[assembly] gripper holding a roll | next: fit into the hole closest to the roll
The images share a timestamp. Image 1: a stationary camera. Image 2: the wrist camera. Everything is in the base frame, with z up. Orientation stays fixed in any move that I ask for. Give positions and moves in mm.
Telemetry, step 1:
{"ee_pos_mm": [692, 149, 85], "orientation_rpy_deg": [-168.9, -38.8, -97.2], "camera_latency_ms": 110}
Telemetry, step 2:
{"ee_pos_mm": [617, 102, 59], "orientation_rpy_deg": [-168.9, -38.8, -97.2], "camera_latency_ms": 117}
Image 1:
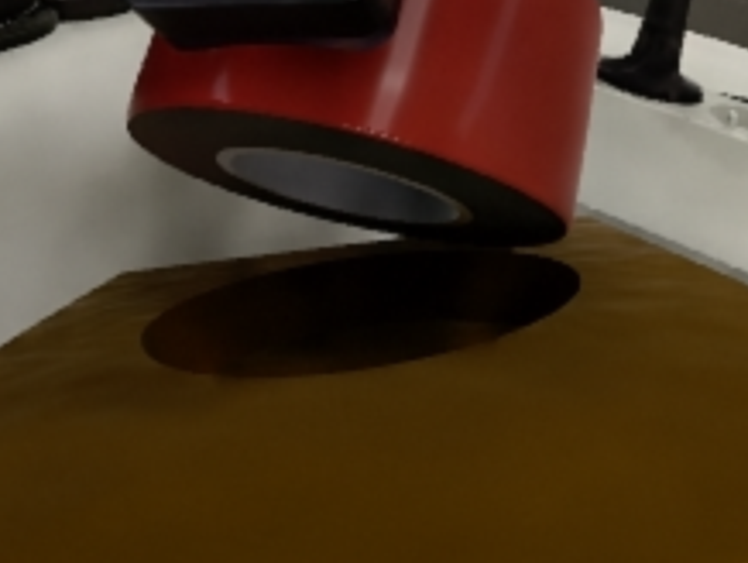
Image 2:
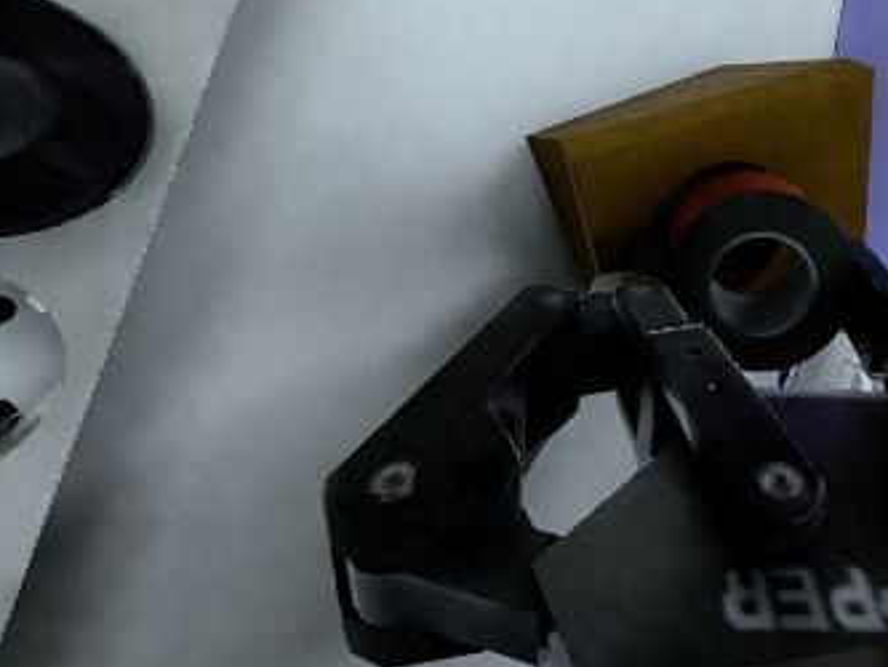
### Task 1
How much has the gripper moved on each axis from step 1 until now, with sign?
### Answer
[-75, -47, -26]
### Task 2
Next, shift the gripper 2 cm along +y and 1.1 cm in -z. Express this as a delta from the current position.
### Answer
[0, 20, -11]
